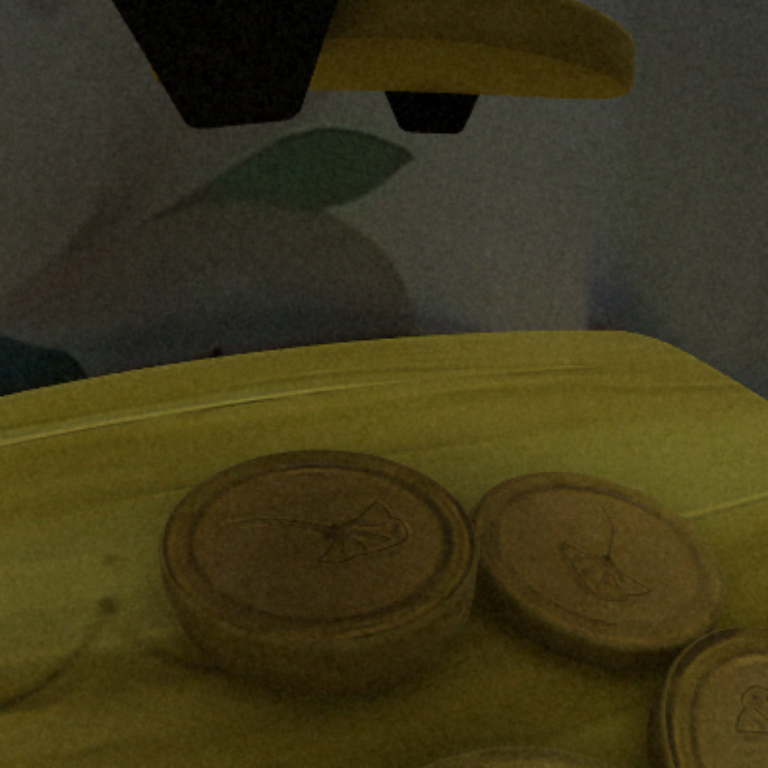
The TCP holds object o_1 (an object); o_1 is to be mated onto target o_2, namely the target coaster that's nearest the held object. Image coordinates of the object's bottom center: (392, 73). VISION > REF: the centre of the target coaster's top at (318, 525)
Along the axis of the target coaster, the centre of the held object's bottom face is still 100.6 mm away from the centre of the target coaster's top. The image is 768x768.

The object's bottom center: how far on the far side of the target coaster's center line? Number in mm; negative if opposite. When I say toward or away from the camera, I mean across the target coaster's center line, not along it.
-7.2
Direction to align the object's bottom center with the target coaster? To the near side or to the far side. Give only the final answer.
Far side
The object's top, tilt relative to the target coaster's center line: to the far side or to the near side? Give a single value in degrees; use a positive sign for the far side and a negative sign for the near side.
0
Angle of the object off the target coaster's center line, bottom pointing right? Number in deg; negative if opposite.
1
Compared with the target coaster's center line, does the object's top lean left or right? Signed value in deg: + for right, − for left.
-1
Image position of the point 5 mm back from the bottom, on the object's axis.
(392, 47)
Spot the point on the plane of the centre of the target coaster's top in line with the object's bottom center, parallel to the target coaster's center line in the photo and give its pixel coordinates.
(375, 546)
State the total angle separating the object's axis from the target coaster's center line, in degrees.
1
